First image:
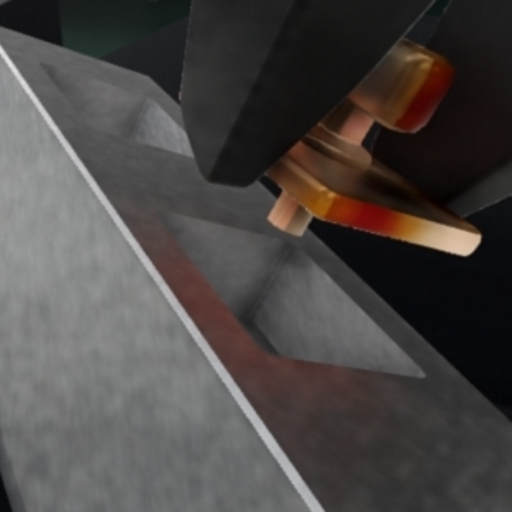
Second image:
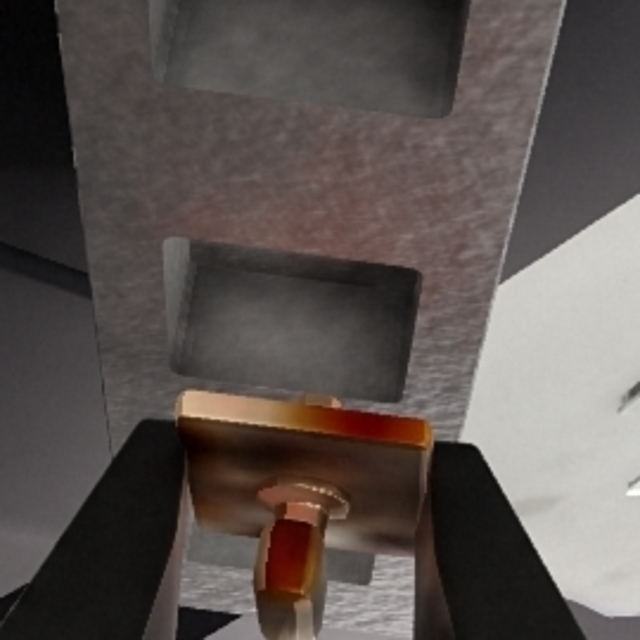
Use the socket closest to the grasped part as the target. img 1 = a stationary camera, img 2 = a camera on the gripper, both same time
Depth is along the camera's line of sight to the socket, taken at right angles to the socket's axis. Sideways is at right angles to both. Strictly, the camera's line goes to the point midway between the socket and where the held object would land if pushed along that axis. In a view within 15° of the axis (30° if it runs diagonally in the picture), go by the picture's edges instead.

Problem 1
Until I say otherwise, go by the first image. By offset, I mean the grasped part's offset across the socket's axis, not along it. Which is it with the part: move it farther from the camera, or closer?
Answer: Move it farther from the camera, 1.8 mm.
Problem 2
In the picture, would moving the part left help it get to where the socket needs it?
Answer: No
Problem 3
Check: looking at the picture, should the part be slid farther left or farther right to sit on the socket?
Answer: Farther right
